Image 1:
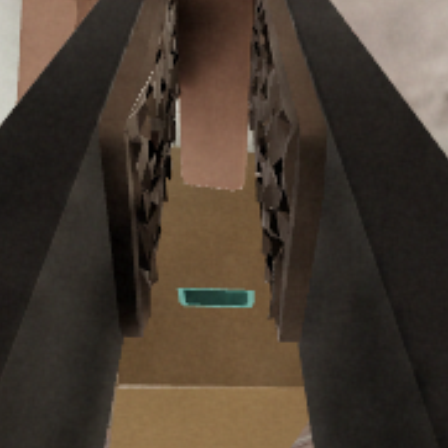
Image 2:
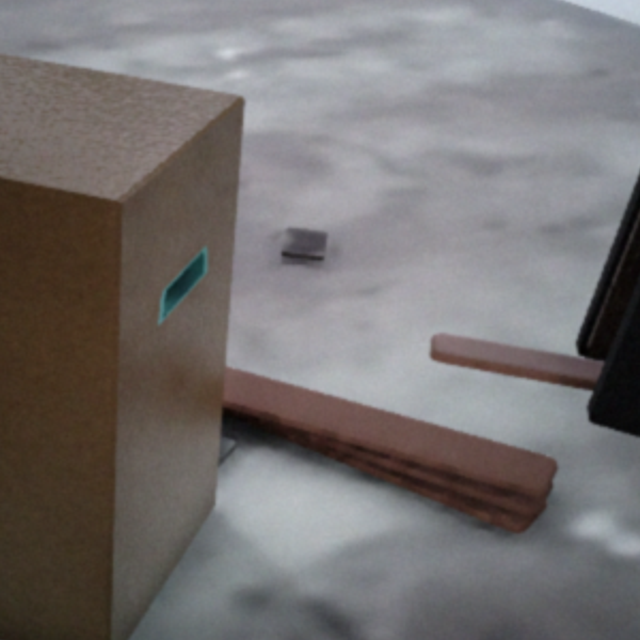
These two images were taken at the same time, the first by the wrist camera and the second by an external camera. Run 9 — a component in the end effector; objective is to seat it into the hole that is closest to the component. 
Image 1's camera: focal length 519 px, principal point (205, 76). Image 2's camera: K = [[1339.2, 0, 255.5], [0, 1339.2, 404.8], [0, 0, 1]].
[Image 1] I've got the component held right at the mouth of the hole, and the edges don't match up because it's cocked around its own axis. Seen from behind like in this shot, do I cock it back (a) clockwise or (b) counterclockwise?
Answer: b

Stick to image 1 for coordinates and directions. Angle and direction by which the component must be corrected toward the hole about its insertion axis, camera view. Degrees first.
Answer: 13° counterclockwise

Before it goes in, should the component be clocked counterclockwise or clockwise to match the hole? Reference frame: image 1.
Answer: counterclockwise

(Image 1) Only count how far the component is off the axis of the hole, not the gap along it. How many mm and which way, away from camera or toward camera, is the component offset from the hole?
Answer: 2.3 mm away from the camera.

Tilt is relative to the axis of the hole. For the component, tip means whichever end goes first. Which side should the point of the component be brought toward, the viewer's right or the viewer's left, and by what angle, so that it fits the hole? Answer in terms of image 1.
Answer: The viewer's left, 9°

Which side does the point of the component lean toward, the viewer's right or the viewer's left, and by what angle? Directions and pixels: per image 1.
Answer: The viewer's right, 9°

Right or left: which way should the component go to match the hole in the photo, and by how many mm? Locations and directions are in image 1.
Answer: Right, 6.8 mm

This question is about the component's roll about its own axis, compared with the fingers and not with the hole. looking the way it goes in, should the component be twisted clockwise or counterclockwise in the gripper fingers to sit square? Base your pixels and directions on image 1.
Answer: counterclockwise
